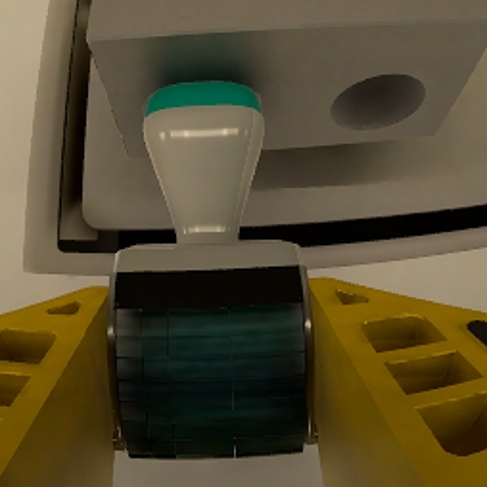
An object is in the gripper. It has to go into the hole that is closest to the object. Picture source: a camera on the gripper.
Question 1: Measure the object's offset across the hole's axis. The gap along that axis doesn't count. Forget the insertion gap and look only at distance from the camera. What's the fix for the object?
Move it away from the camera.
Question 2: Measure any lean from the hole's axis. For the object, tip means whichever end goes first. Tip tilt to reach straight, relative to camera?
3° away from the camera.
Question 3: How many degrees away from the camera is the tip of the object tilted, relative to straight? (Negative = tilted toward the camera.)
-3°
